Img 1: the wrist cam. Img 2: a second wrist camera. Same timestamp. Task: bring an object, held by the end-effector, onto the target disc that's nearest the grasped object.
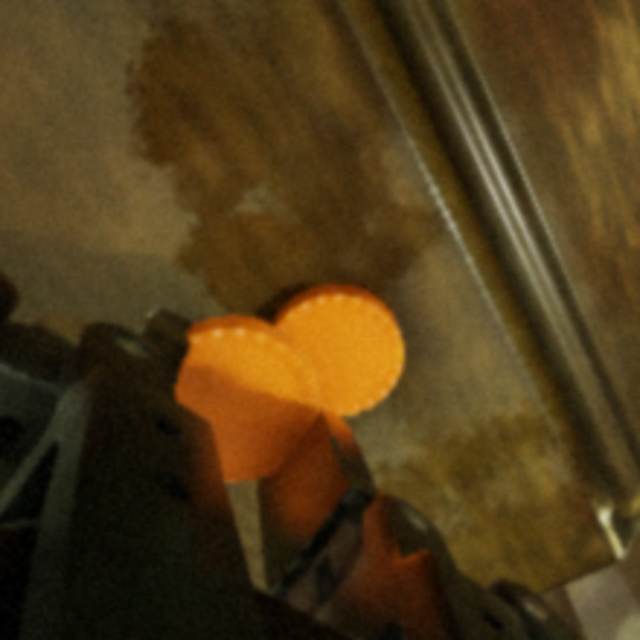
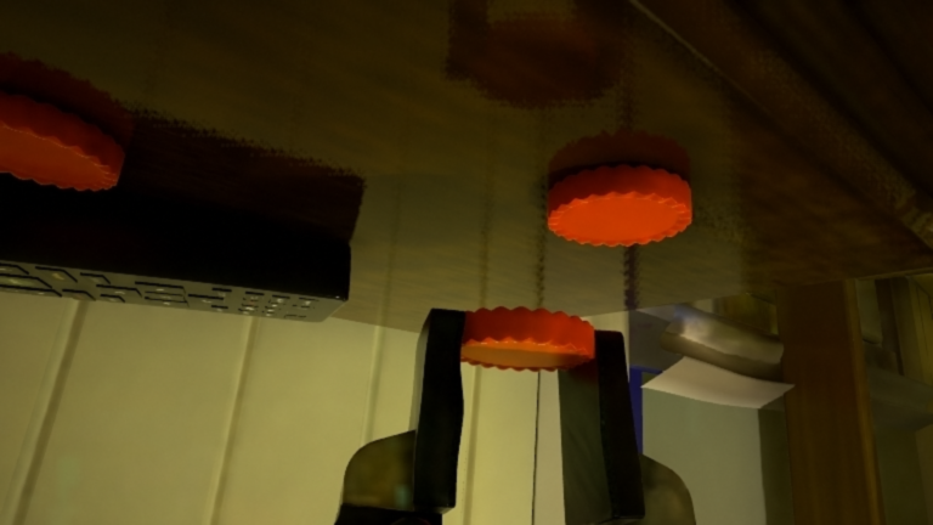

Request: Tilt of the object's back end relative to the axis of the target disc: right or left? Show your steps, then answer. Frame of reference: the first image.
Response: Leading end at (234, 392)
10 mm back along its center line: (230, 417)
If it were straight, that would be at (229, 420)
The difference has a component of 1.8 px right
At about 5.63 px/mm, that's 1.8 / 5.63 = 0.3 mm
Its back end leans asin(0.3 / 10) = 2° that way, so its leading end points left
Answer: right
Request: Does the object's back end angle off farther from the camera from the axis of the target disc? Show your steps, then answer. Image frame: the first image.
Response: If it were straight, the object would be seen about 31° from end-on
It's seen about 26° from end-on
Its back end leans 31 - 26 = 5° closer to the camera, so its leading end points farther from the camera
Answer: no
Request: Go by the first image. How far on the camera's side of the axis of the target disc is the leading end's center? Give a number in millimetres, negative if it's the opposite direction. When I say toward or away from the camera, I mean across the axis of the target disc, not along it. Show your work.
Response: The first image: leading end at (234, 392), target disc at (335, 359)
The second image: leading end at (520, 327), target disc at (617, 224)
Let g be the gap along the axis, d the offset away from the first image's camera, and s the offset to the right in the first image
s ≈ -20.6 mm
In the first image it looks 5.2 mm out along the axis: 0.46 g + 0.88 d + 0.13 s = 5.2
In the second image it looks 22.2 mm out along the axis: 0.93 g + 0.37 d - 0.02 s = 22.2
Solving: g = 25.1 mm, d = -4.2 mm
Answer: 4.2
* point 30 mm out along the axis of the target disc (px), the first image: (340, 431)
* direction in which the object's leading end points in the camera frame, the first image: [-0.06, -0.37, 0.93]
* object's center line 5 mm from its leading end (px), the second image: (519, 349)
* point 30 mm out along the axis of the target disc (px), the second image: (618, 355)
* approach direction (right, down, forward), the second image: [0.08, -0.95, 0.29]
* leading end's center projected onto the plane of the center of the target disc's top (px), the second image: (525, 222)
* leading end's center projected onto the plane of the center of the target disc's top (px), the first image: (246, 337)
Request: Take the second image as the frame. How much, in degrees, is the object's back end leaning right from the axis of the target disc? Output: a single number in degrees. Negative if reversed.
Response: 1
